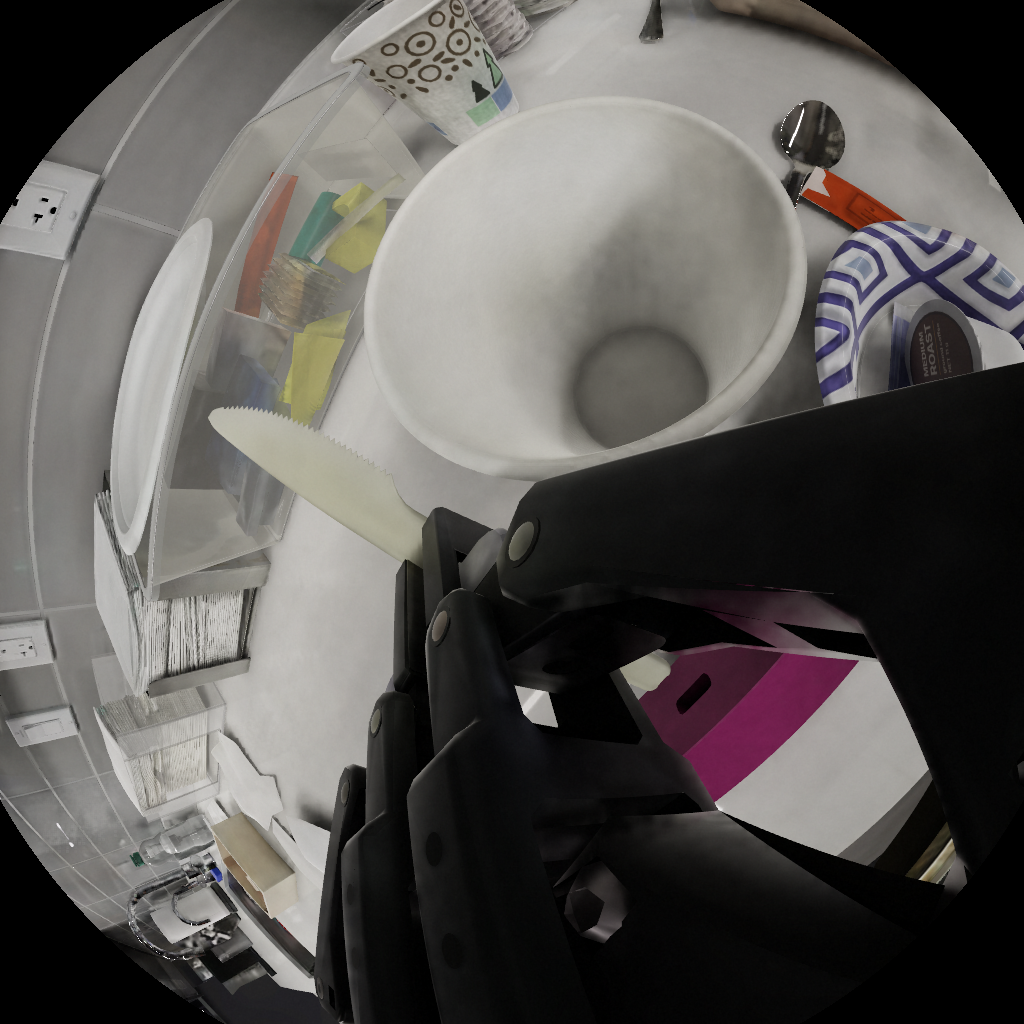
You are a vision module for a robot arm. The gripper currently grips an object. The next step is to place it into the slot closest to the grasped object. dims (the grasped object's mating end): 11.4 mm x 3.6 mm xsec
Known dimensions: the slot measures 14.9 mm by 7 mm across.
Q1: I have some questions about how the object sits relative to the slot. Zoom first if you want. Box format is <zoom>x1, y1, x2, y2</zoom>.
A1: <zoom>610, 620, 760, 770</zoom>
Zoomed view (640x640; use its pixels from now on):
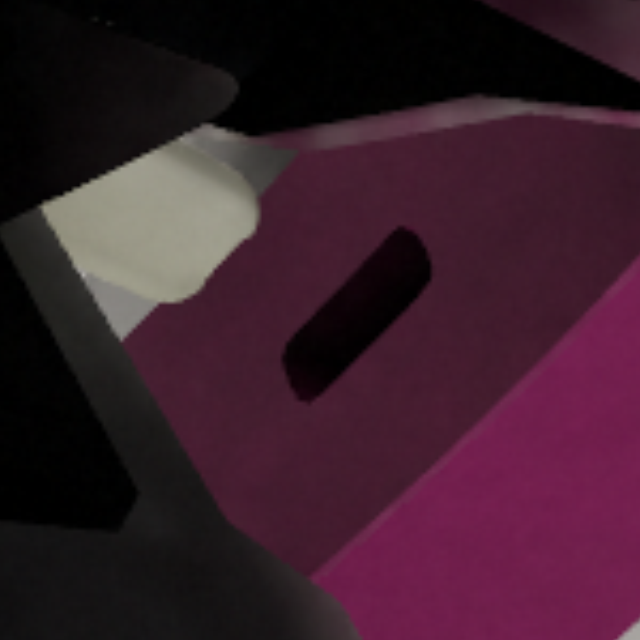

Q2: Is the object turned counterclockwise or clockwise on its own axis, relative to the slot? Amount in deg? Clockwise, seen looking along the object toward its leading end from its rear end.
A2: clockwise, 1°

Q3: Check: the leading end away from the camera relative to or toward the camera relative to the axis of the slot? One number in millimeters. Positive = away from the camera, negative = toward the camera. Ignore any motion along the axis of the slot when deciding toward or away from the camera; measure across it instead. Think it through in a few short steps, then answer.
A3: Leading end at (221, 251), slot at (355, 315)
Gap along the axis ≈ 17.2 mm
Pushed straight in, it lands at (387, 332)
Its miss has a component of 36.1 px toward the camera
Scale that way ≈ 8.7 px/mm
Offset = 36.1 / 8.7 = 4.1 mm
Answer: -4.1

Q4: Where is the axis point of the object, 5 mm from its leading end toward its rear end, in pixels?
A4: (167, 224)

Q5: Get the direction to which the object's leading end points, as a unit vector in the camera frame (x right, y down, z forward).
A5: [0.85, 0.52, 0.09]

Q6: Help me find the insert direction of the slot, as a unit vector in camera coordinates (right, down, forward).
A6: [0.85, 0.52, 0.10]
